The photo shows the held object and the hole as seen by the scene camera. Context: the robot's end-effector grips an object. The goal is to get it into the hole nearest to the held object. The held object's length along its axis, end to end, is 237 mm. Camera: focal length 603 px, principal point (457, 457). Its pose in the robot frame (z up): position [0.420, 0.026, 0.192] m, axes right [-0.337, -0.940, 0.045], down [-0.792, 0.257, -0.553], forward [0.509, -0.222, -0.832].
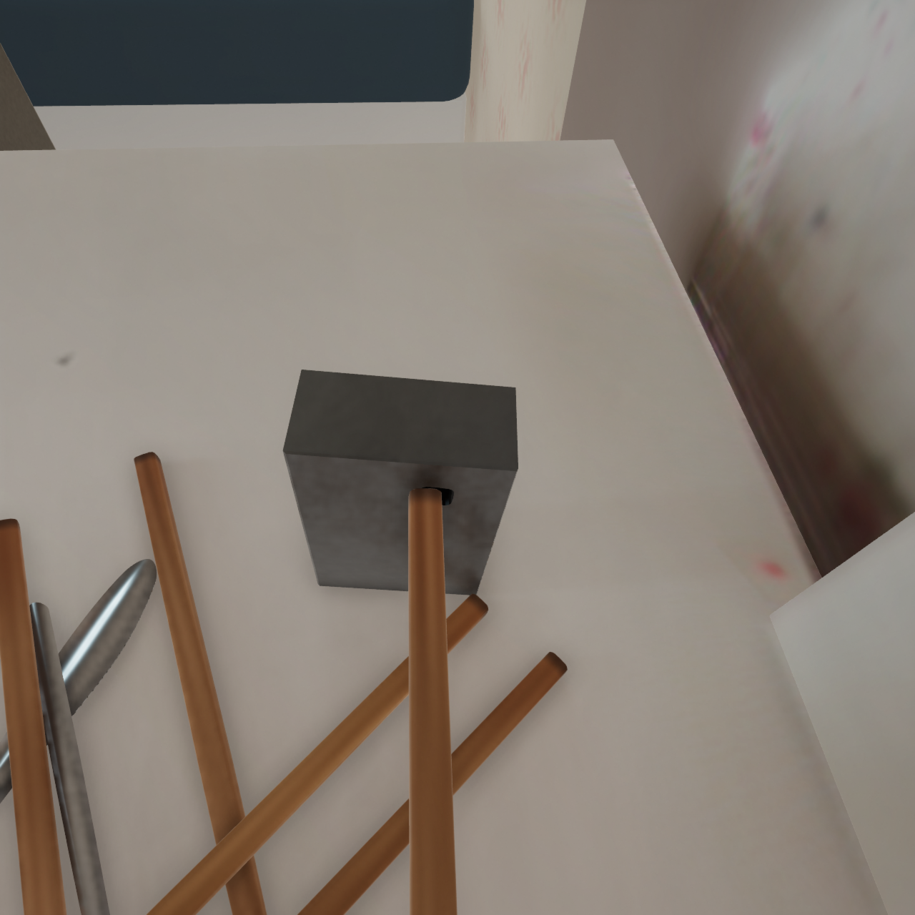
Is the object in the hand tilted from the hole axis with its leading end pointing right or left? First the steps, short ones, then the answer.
Leading end at (424, 494)
50 mm back along its center line: (429, 726)
If it were straight, that would be at (408, 724)
The difference has a component of 20.6 px right
At about 5.28 px/mm, that's 20.6 / 5.28 = 3.9 mm
Its tail end leans asin(3.9 / 50) = 4° that way, so its leading end points left
So: left

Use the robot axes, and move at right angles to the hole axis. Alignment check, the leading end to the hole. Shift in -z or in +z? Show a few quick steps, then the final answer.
Move right ≈ 2.8 mm, along [-0.36, -0.93, -0.02]
Move away from the camera ≈ 4.4 mm, along [0.01, 0.02, -1.00]
z: 2.8 × -0.02 + 4.4 × -1.0 = -4.5 mm
So: -z

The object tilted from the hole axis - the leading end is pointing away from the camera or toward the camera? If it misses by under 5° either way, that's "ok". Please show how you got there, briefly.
If it were straight, the object would be seen about 60° from end-on
It's seen about 62° from end-on
Its tail end leans 62 - 60 = 2° away from the camera, so its leading end points toward the camera
So: ok

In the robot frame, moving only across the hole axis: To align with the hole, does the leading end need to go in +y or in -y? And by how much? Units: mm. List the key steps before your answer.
Move right ≈ 2.8 mm, along [-0.36, -0.93, -0.02]
Move away from the camera ≈ 4.4 mm, along [0.01, 0.02, -1.00]
y: 2.8 × -0.93 + 4.4 × 0.02 = -2.5 mm
So: 2.5 mm -y

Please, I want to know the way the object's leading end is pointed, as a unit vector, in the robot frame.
[0.96, -0.29, 0.04]

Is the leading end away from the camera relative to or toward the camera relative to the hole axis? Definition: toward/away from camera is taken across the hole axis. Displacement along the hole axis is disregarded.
toward

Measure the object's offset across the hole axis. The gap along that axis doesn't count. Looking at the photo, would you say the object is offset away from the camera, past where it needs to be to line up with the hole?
No

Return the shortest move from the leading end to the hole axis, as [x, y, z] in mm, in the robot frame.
[-1.0, -2.5, -4.5]
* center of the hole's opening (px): (436, 496)
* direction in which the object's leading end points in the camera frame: [-0.05, -0.85, 0.52]
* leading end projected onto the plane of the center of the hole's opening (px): (425, 486)
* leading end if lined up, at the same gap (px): (435, 504)
